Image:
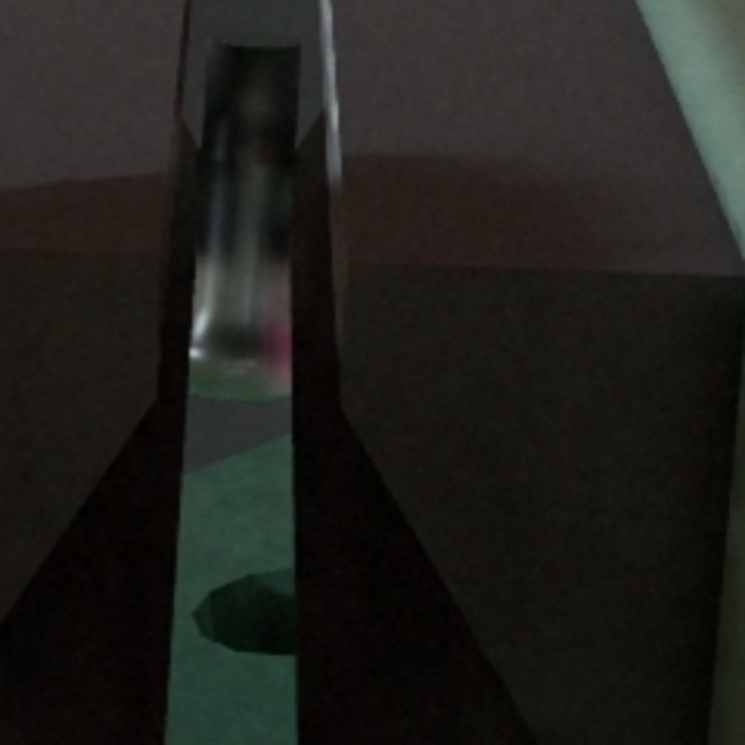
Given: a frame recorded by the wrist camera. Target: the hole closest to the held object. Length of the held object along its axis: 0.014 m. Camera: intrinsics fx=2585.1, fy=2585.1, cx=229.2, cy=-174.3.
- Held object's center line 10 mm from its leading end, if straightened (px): [215, 132]
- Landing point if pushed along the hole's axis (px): [254, 628]

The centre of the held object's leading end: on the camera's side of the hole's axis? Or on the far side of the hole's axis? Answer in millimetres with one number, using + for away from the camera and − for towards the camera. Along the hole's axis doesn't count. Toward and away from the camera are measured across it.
-1.5

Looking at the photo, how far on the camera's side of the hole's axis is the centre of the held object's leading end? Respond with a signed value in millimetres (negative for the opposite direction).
+1.5
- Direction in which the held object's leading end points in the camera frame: [-0.05, 0.99, 0.09]
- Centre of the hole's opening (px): [297, 609]

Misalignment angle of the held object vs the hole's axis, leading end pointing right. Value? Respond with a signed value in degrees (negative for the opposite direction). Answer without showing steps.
-7

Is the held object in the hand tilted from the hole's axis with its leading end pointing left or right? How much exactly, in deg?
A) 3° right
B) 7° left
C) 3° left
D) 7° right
B
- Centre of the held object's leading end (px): [235, 385]
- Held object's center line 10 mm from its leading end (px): [249, 130]

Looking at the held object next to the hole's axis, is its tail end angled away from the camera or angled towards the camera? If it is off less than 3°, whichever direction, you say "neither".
neither
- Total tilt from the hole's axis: 8°
